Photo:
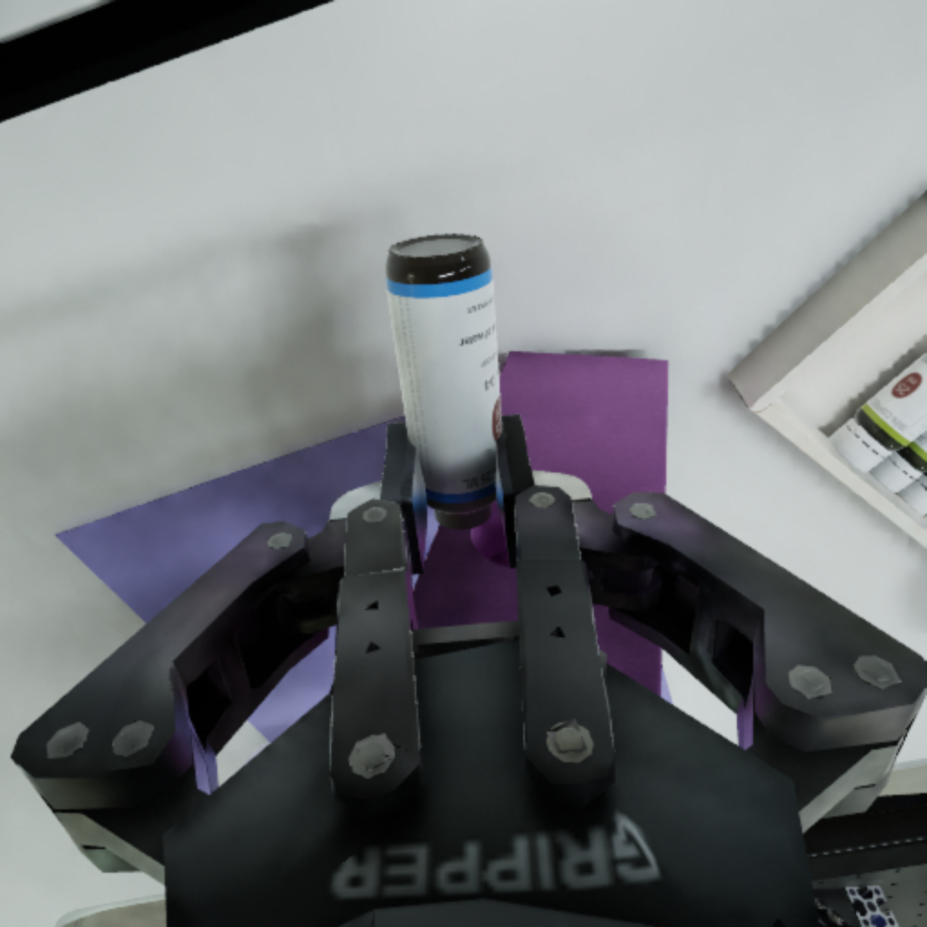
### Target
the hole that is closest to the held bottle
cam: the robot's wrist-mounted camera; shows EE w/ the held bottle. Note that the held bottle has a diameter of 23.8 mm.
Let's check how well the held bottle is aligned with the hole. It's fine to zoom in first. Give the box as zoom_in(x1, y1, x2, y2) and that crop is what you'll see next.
zoom_in(230, 200, 730, 700)
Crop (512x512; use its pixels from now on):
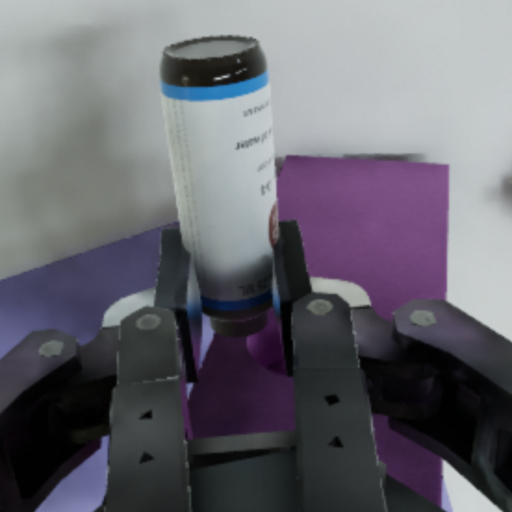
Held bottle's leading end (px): (239, 319)
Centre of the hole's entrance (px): (298, 338)
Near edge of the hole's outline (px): (302, 376)
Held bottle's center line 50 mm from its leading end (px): (220, 141)
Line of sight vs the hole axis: 46 degrees
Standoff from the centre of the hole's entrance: 9.0 mm
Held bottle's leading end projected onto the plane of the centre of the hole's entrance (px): (241, 343)
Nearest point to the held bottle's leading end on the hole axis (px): (297, 313)

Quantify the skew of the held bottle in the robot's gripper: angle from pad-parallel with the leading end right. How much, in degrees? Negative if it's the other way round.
1

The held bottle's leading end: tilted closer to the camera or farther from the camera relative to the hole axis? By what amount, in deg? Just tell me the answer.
Closer, 6 degrees

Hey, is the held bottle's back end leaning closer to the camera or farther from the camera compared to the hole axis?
Farther
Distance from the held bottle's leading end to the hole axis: 15.7 mm
